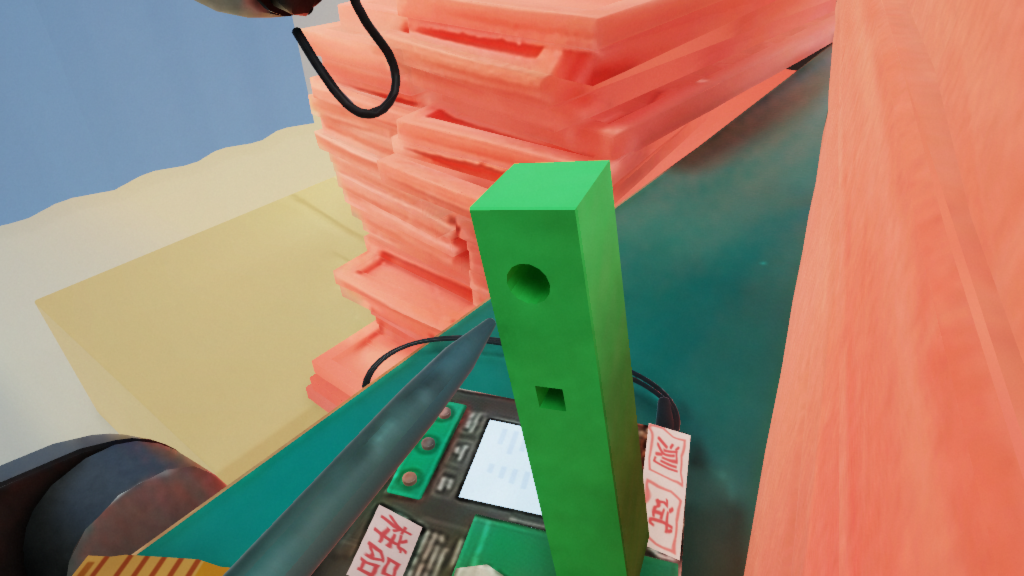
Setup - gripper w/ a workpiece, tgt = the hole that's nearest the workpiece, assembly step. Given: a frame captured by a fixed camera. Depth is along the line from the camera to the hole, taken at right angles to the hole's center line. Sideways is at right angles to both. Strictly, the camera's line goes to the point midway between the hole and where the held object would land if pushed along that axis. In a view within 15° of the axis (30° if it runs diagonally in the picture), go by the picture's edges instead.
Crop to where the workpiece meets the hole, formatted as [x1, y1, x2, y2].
[380, 220, 610, 450]
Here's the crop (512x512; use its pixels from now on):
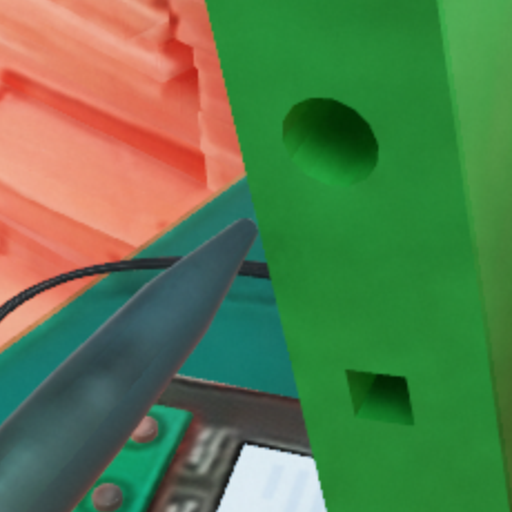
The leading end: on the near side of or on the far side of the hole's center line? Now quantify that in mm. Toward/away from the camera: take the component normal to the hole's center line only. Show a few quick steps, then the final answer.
Leading end at [248, 226], hole at [329, 142]
Gap along the axis ≈ 6.9 mm
Pushed straight in, it lands at [282, 178]
Its miss has a component of 56.2 px to the far side
Scale that way ≈ 9.37 px/mm
Offset = 56.2 / 9.37 = 6.0 mm
So: 6.0 mm to the far side
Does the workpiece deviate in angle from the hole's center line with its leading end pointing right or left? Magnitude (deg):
4° right
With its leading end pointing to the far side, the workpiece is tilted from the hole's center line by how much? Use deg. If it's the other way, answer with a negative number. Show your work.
Leading end at [248, 226]
20 mm back along its center line: [121, 371]
If it were straight, that would be at [127, 396]
The difference has a component of 15.7 px to the near side
At about 9.27 px/mm, that's 15.7 / 9.27 = 1.7 mm
Its tail end leans asin(1.7 / 20) = 5° that way, so its leading end points to the far side
So: 5
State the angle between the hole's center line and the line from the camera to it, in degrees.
39
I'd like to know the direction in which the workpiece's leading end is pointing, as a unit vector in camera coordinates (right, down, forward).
[0.40, -0.44, 0.81]
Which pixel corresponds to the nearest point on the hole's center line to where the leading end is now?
[296, 190]
